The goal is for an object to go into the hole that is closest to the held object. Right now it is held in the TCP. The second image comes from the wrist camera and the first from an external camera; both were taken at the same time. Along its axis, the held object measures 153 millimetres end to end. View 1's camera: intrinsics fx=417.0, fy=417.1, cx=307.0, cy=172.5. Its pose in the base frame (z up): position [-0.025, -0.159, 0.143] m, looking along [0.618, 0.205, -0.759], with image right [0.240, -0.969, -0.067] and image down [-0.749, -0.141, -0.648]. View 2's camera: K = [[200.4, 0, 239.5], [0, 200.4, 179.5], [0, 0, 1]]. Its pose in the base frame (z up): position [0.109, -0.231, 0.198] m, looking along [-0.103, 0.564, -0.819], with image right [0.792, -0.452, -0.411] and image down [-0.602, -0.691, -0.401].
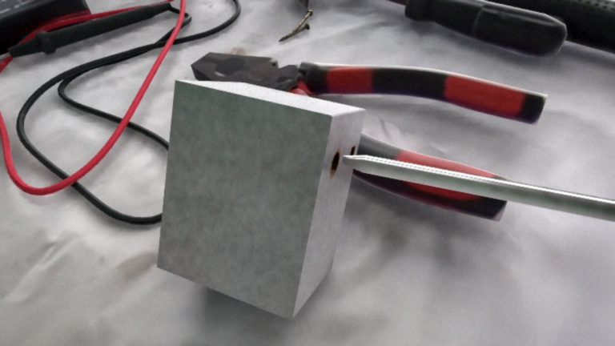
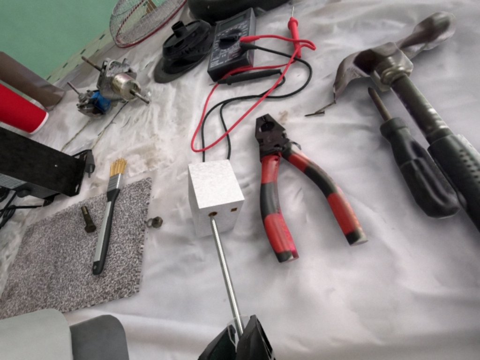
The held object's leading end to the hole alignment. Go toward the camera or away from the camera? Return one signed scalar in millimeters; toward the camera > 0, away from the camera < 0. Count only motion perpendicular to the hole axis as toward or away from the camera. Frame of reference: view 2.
-2.6
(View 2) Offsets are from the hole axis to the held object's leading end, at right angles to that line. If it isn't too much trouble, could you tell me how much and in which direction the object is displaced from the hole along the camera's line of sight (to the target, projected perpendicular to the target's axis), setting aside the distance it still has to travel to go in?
2.6 mm toward the camera
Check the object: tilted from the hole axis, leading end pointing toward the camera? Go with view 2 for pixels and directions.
No
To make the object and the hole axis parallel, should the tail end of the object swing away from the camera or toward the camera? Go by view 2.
Away
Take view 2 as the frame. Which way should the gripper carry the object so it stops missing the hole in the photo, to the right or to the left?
It should carry it to the right.
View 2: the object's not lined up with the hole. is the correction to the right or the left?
to the right
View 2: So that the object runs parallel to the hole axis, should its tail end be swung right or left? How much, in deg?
Right, 1.2°
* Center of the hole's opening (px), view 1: [335, 163]
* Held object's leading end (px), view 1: [343, 159]
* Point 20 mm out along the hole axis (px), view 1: [403, 181]
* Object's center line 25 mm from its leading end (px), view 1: [434, 176]
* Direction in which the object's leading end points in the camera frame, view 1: [-0.92, -0.19, 0.35]
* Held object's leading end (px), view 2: [211, 216]
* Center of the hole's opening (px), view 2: [212, 214]
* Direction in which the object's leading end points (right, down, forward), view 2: [-0.30, -0.73, 0.61]
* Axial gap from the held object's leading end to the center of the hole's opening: 2.7 mm
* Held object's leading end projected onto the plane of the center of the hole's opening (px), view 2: [210, 213]
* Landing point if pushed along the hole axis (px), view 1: [334, 157]
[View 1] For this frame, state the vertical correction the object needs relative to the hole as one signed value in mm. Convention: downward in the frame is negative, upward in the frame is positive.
-1.7 mm
